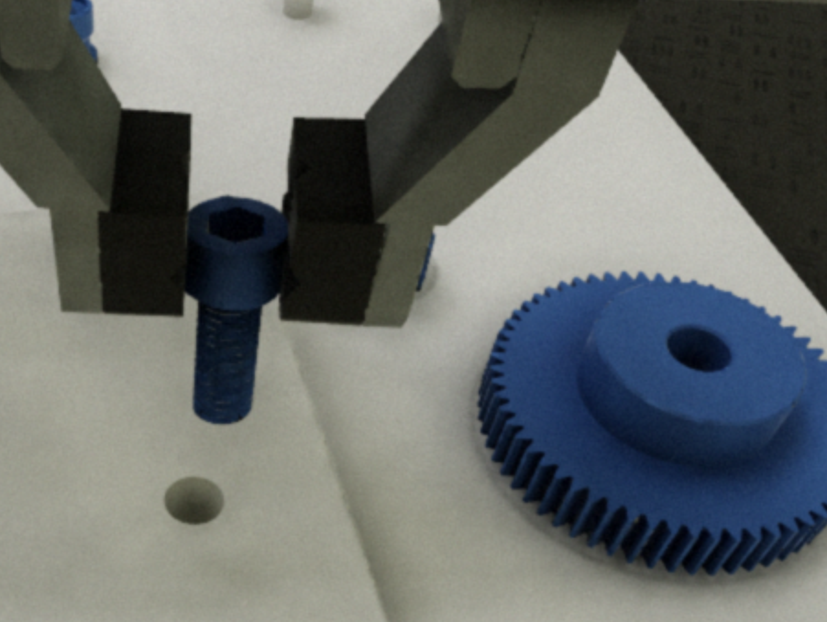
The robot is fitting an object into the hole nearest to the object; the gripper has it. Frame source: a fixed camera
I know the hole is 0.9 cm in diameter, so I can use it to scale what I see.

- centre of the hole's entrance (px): [194, 499]
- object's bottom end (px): [222, 405]
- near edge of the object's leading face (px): [221, 425]
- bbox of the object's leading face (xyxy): [192, 386, 251, 425]
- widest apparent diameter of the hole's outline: 59 px
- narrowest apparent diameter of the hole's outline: 47 px
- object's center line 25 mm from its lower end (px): [234, 246]
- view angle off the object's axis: 49°
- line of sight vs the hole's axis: 38°

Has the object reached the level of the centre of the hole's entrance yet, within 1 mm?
no
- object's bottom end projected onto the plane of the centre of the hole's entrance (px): [215, 499]
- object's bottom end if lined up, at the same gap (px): [198, 405]
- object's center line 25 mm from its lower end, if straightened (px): [231, 259]

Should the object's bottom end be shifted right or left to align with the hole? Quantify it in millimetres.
left, 3.3 mm

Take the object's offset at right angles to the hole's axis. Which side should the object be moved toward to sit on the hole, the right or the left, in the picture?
left

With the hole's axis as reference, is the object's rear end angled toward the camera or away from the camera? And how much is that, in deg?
away, 6°
